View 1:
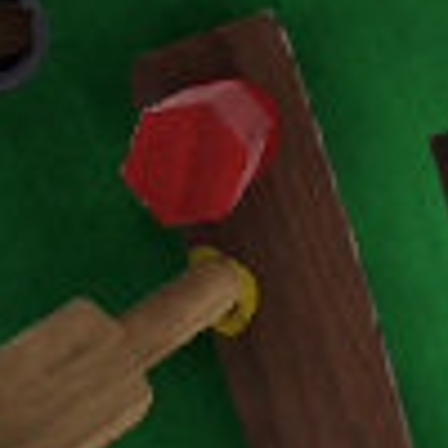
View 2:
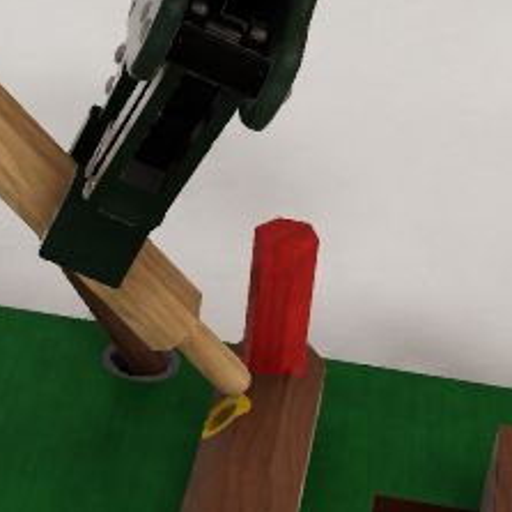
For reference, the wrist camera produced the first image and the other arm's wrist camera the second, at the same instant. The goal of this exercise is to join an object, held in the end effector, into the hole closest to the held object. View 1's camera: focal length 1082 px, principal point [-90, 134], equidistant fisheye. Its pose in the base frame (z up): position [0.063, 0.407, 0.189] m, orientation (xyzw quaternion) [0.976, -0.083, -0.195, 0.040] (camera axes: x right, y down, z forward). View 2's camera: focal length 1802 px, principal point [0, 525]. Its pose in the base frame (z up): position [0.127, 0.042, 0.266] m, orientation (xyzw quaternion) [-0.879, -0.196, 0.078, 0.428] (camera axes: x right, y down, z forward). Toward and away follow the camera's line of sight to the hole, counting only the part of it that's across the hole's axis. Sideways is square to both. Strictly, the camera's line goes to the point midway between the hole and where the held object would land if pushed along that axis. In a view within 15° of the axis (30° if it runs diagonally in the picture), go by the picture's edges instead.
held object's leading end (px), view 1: [227, 275]
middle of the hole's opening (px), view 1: [217, 290]
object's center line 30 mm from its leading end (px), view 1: [64, 389]
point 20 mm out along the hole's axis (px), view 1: [105, 343]
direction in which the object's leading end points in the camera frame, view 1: [0.82, -0.42, 0.39]
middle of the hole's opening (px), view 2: [221, 415]
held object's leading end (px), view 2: [241, 386]
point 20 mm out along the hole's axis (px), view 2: [162, 353]
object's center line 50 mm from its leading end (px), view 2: [94, 237]
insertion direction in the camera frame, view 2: [0.69, 0.66, 0.29]
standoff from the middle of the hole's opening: 2.0 mm
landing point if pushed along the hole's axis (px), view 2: [246, 393]
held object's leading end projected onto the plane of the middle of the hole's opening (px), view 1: [238, 269]
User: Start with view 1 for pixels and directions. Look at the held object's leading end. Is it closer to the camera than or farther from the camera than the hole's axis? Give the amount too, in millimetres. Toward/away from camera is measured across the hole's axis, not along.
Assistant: closer, 7.4 mm
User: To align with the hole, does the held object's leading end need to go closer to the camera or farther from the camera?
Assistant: farther
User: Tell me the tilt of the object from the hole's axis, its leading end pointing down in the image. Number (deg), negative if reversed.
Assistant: -8
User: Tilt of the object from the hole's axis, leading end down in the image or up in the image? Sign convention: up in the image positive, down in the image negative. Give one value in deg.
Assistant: 8
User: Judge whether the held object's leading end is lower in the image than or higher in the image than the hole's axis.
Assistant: higher
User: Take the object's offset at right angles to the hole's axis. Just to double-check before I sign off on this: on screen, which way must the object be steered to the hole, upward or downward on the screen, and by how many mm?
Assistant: Downward, 1.3 mm
